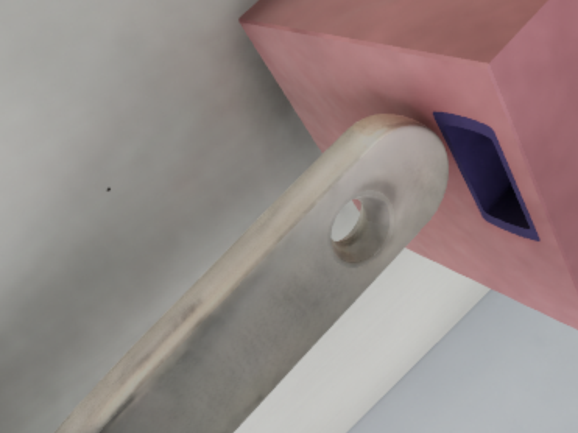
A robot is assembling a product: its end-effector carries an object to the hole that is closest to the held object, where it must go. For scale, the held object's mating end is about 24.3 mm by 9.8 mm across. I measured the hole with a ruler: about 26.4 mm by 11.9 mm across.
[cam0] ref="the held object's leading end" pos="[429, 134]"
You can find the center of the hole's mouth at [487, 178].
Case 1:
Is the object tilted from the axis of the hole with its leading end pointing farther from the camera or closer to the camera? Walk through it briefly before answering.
If it were straight, the object would be seen about 65° from end-on
It's seen about 70° from end-on
Its rear end leans 70 - 65 = 5° farther from the camera, so its leading end points closer to the camera
Final answer: closer
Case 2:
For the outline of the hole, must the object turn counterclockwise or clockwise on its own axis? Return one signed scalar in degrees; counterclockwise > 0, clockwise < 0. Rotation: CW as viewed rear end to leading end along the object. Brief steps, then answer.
Across its leading end, its midline runs from [416, 113] to [441, 154]
Matched to the hole, that would run from [417, 113] to [440, 154]
So it's rolled about 1° counterclockwise
Final answer: -1
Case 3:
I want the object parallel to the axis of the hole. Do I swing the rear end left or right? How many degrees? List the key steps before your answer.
Leading end at [429, 134]
50 mm back along its center line: [247, 324]
If it were straight, that would be at [250, 325]
The difference has a component of 4.4 px left
At about 5.62 px/mm, that's 4.4 / 5.62 = 0.8 mm
Its rear end leans asin(0.8 / 50) = 1° that way, so its leading end points right
Final answer: right, 1°
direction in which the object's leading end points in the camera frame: [0.68, -0.70, 0.19]
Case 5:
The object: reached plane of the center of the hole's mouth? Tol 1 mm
yes
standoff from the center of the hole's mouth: 0.8 mm
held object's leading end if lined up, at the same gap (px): [485, 181]
